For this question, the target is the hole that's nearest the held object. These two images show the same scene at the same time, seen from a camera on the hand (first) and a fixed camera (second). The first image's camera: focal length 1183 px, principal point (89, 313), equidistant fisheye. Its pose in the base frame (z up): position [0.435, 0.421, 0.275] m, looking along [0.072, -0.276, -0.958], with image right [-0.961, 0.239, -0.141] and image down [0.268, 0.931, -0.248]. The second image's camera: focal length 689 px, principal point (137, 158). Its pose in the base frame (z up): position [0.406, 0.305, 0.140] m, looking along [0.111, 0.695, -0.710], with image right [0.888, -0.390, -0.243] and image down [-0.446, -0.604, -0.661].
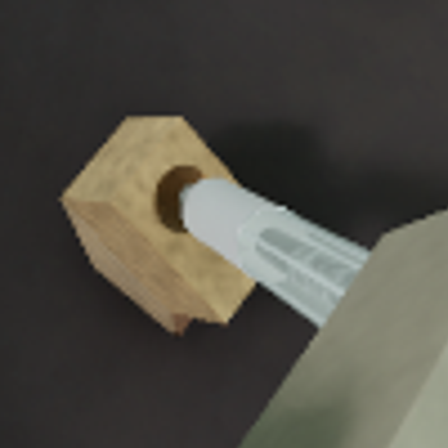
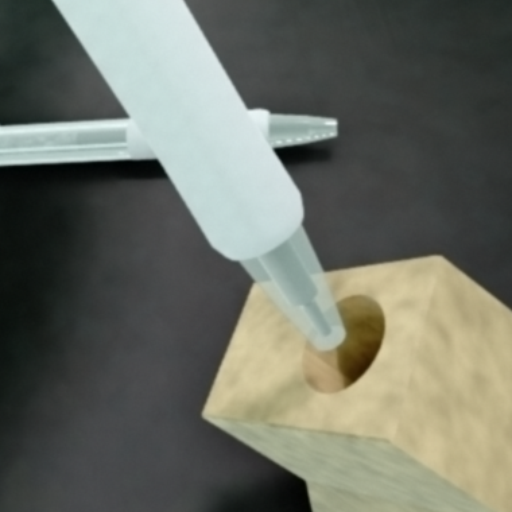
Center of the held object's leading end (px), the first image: (190, 196)
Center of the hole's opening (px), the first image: (184, 199)
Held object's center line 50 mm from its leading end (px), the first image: (263, 239)
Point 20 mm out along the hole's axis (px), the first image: (242, 204)
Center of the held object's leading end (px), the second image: (329, 338)
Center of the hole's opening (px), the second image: (341, 342)
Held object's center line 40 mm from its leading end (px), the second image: (159, 65)
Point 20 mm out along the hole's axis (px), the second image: (220, 258)
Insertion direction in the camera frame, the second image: [0.79, 0.56, 0.25]
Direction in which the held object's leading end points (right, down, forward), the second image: [0.53, 0.80, 0.26]
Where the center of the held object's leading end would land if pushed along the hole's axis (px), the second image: (342, 347)
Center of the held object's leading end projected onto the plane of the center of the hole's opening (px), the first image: (184, 195)

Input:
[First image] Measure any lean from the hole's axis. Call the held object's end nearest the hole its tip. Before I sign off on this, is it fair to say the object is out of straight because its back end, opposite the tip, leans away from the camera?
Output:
No

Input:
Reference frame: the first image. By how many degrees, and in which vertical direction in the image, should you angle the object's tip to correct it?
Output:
6.7° down

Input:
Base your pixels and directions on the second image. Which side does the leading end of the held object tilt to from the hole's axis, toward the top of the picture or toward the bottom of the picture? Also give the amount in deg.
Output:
Down, 20.0°

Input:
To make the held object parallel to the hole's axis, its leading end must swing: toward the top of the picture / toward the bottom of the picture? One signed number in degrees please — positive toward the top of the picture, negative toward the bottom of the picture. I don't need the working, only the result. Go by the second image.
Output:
20.0
